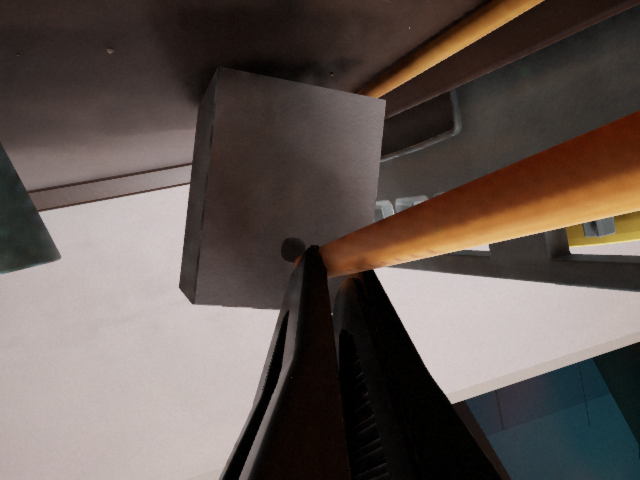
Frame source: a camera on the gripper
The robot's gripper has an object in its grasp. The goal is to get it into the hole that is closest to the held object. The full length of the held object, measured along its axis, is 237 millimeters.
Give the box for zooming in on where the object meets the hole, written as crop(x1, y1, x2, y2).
crop(220, 210, 340, 330)
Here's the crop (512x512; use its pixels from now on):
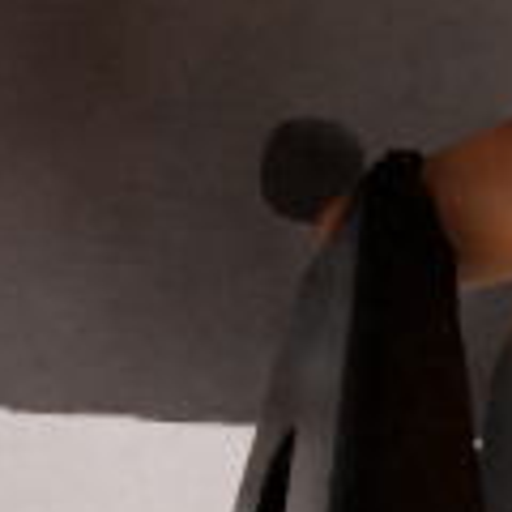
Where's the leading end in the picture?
(364, 250)
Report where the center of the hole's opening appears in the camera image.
(312, 170)
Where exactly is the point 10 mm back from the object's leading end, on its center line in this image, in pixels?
(407, 237)
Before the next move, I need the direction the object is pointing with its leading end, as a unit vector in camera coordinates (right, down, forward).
[-0.28, 0.13, 0.95]
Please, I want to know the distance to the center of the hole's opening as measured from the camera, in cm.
18.1 cm
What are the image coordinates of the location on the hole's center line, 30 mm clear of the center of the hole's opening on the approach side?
(438, 182)
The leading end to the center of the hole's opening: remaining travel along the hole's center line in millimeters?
32.3 mm
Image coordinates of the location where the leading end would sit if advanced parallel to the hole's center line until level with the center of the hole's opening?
(240, 226)
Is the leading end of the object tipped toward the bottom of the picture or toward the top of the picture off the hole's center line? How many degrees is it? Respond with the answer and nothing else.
8° down
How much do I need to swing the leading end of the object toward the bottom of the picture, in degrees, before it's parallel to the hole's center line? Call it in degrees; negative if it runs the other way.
-8
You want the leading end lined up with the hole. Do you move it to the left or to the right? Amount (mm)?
5.7 mm right
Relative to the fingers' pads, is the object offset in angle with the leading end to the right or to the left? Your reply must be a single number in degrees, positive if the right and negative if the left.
0
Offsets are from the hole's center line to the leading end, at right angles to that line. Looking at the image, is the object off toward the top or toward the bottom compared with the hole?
It's off toward the bottom of the image.
